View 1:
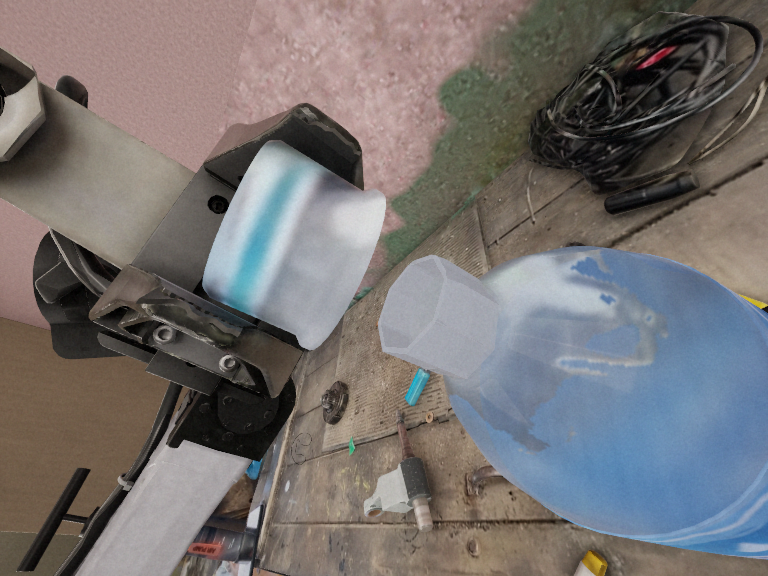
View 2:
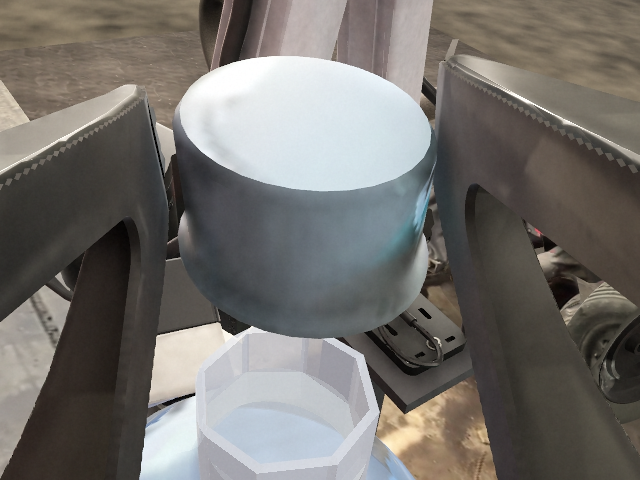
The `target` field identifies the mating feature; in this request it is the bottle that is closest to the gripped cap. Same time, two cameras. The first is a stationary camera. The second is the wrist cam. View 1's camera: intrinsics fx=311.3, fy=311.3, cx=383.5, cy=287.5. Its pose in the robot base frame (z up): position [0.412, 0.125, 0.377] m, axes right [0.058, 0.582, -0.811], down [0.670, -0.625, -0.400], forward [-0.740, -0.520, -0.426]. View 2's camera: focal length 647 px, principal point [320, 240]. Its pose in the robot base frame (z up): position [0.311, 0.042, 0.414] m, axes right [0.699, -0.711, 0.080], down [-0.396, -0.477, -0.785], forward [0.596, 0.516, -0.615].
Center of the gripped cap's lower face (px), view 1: [341, 269]
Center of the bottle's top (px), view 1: [407, 303]
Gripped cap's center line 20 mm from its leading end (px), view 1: [242, 224]
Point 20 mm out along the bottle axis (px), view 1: [339, 270]
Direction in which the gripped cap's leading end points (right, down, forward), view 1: [0.85, 0.39, 0.35]
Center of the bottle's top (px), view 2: [287, 389]
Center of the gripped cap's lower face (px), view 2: [303, 244]
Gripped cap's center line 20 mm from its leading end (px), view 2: [316, 120]
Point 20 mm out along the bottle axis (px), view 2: [295, 291]
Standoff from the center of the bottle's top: 21.9 mm
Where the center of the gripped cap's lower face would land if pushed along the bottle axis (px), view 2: [295, 351]
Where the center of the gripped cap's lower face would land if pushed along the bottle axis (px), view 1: [423, 309]
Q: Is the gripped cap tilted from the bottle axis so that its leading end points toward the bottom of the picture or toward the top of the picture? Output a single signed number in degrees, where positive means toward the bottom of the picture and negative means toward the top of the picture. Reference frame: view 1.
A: -1
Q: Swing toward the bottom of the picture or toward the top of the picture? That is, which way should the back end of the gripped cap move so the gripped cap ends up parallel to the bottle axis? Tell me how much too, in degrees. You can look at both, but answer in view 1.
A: Up, 1 degree
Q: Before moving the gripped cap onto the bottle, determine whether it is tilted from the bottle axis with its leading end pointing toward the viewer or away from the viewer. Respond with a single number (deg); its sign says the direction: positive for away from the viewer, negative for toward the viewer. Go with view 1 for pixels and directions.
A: -5
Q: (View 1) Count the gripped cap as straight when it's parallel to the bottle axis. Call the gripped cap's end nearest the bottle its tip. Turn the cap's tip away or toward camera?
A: away
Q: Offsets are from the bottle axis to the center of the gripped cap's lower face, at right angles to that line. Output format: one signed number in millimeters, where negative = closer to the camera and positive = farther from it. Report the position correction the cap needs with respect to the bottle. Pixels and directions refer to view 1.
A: 7.6
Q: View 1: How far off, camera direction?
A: 7.6 mm too close to the camera.
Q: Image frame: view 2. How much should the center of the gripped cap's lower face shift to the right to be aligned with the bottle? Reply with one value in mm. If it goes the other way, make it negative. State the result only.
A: -0.7
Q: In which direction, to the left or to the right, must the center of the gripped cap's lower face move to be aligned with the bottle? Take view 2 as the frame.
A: Left
